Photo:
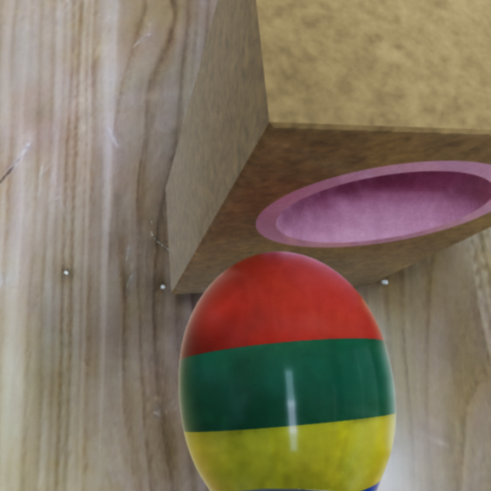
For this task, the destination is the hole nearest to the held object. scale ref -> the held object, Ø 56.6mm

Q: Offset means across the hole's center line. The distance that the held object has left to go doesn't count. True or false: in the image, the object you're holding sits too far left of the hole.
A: True

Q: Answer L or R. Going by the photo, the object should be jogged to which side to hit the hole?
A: R

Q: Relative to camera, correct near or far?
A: Far

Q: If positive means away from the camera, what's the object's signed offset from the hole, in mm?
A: -7 mm
